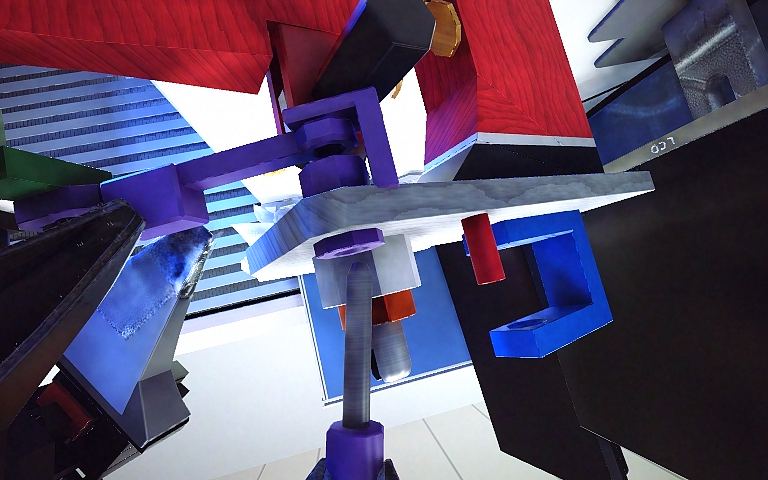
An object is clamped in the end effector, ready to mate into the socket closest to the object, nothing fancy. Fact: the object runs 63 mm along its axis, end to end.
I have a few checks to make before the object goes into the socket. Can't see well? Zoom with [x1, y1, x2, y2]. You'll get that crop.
[280, 200, 460, 380]
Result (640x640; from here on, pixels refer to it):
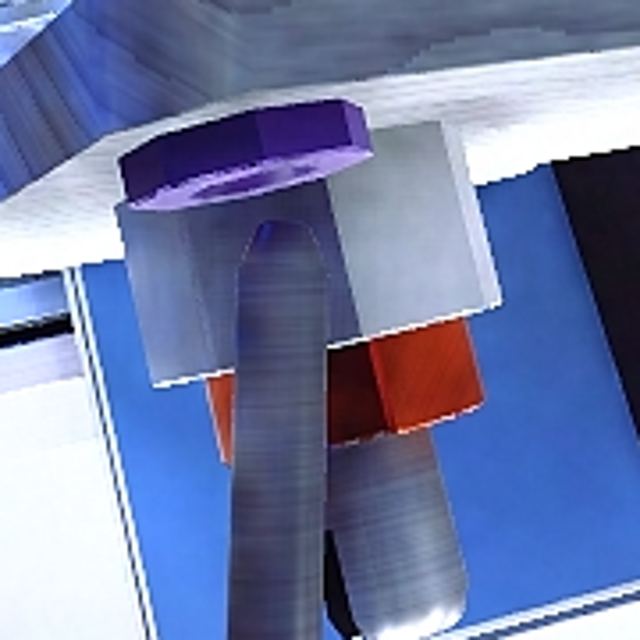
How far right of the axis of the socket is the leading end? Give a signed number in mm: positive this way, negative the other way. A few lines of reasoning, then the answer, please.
Leading end at (283,223), socket at (253,182)
Gap along the axis ≈ 3.6 mm
Pushed straight in, it lands at (273,177)
Its miss has a component of 20.4 px right
Scale that way ≈ 12.97 px/mm
Offset = 20.4 / 12.97 = 1.6 mm
So: 1.6
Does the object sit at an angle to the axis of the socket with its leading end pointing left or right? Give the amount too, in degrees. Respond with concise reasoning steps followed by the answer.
Leading end at (283,223)
20 mm back along its center line: (277,490)
If it were straight, that would be at (343,481)
The difference has a component of 65.8 px left
At about 13.46 px/mm, that's 65.8 / 13.46 = 4.9 mm
Its rear end leans asin(4.9 / 20) = 14° that way, so its leading end points right
So: right, 14°
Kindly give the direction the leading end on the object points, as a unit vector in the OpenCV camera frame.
[0.01, -0.98, 0.20]
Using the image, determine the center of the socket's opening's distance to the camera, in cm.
10.4 cm
